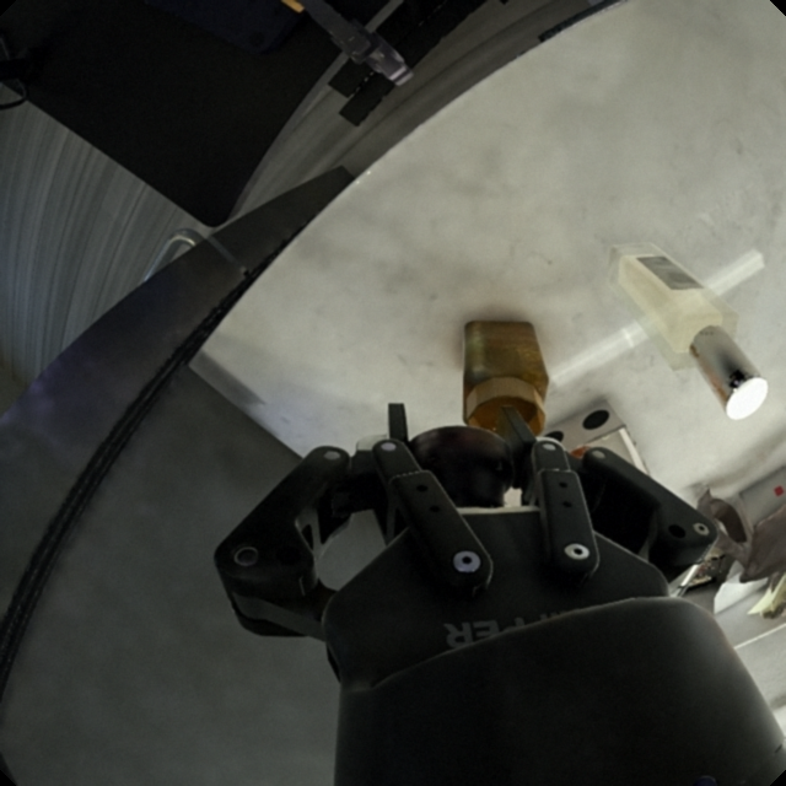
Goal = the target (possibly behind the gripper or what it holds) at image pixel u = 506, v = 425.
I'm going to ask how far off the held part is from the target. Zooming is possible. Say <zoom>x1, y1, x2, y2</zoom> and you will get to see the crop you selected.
<zoom>260, 300, 610, 650</zoom>
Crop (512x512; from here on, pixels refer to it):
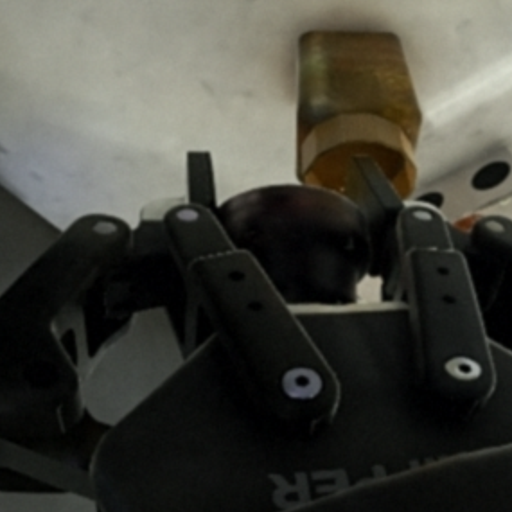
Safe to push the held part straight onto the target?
No. Tilt the held part's back end 3° to the left and 4° toward the viewer, pivoting on its leading end. Move the held part 2.4 cm to the right and 1.0 cm away from the viewer. Then push it straight on.
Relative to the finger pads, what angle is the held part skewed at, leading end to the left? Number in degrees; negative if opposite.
-4
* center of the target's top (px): (359, 183)
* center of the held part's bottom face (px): (285, 229)
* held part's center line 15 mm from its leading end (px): (287, 273)
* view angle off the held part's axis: 54°
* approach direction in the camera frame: [0.13, -0.65, 0.75]
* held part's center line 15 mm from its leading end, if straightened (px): (284, 271)
